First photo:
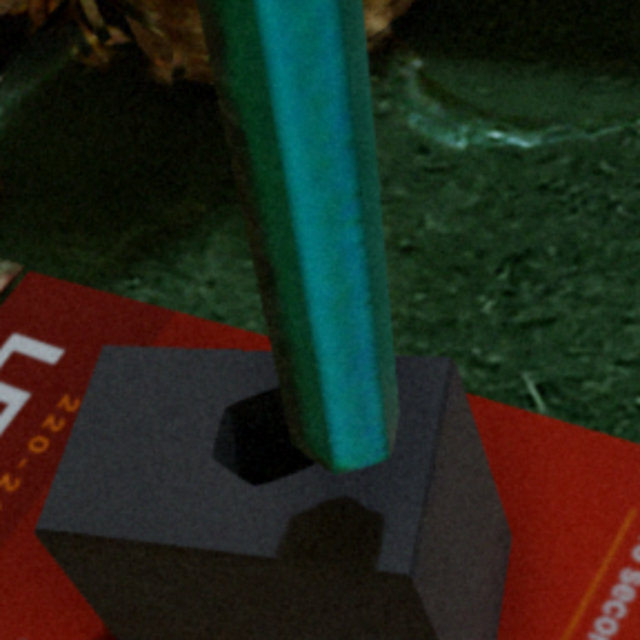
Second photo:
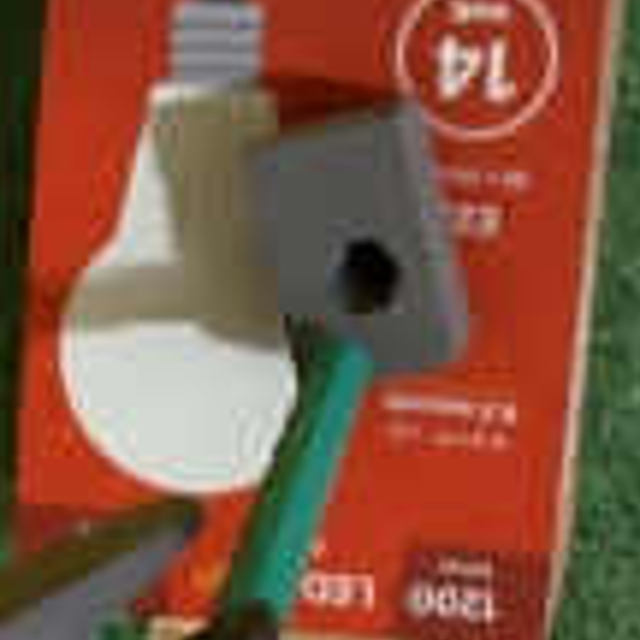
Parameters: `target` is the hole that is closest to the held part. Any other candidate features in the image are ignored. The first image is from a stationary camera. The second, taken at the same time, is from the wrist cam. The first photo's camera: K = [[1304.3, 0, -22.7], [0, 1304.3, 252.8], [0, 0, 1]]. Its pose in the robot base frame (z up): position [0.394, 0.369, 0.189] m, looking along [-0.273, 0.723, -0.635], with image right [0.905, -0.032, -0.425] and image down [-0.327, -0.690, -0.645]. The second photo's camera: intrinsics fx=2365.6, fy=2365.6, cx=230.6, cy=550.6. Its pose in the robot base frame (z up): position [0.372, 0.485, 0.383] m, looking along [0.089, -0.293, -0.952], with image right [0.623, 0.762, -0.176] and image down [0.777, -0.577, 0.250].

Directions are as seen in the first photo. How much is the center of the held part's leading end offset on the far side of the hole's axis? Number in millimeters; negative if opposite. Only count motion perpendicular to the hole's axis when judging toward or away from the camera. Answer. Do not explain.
-8.0

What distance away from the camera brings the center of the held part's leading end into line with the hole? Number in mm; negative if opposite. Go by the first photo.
8.0

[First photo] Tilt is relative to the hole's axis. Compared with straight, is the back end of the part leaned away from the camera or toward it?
Toward the camera

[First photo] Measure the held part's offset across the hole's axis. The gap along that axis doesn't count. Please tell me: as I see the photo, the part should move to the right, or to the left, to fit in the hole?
To the left

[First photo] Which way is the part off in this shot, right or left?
It's off to the right.

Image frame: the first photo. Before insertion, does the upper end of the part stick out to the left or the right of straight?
right

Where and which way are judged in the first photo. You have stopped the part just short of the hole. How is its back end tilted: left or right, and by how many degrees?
Right, 7°
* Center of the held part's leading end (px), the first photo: [345, 430]
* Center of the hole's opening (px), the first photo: [268, 434]
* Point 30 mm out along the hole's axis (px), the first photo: [137, 177]
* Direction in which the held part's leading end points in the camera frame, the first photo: [0.29, 0.61, 0.74]
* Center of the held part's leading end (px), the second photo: [339, 366]
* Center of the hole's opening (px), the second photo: [361, 277]
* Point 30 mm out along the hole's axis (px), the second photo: [326, 316]
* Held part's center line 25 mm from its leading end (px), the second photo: [310, 446]
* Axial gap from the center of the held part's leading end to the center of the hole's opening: 7.3 mm
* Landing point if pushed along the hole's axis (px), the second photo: [347, 355]
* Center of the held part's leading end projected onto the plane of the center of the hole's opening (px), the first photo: [370, 486]

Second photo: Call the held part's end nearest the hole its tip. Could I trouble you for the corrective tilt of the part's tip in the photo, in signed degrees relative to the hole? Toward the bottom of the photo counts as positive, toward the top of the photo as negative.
+10°

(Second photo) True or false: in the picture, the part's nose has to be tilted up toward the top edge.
False
